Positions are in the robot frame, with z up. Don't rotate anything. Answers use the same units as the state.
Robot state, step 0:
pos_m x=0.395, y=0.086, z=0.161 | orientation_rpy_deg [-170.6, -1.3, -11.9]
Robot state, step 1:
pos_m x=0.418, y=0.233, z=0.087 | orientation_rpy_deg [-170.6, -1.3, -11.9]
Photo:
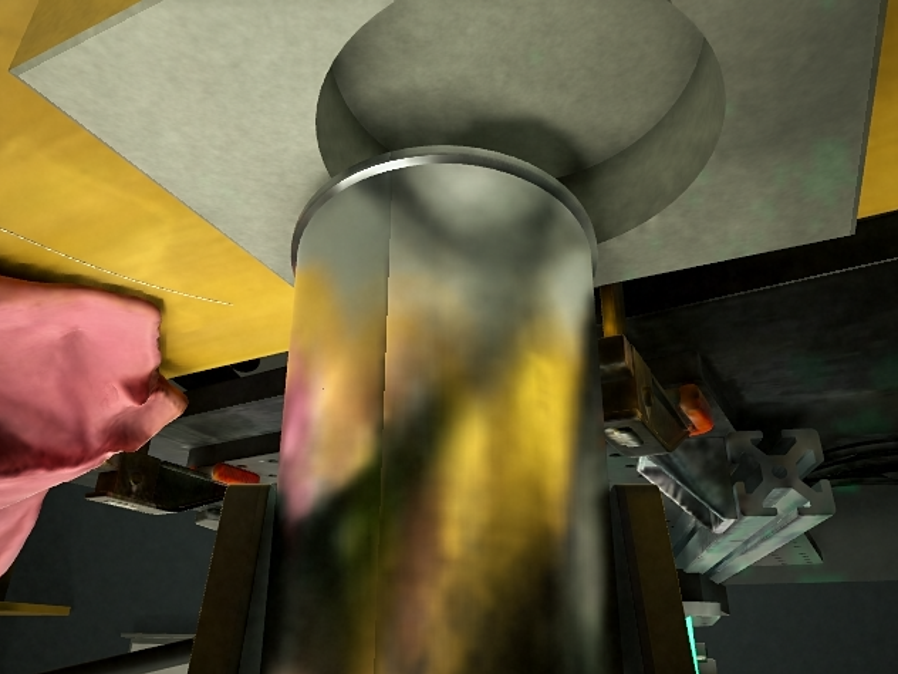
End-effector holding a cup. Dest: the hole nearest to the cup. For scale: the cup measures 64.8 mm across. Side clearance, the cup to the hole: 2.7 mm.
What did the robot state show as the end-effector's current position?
x=0.418, y=0.233, z=0.087
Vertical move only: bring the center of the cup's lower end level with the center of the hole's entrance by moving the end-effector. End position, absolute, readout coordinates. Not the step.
x=0.418, y=0.233, z=0.081
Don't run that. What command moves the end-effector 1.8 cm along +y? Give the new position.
x=0.418, y=0.251, z=0.087
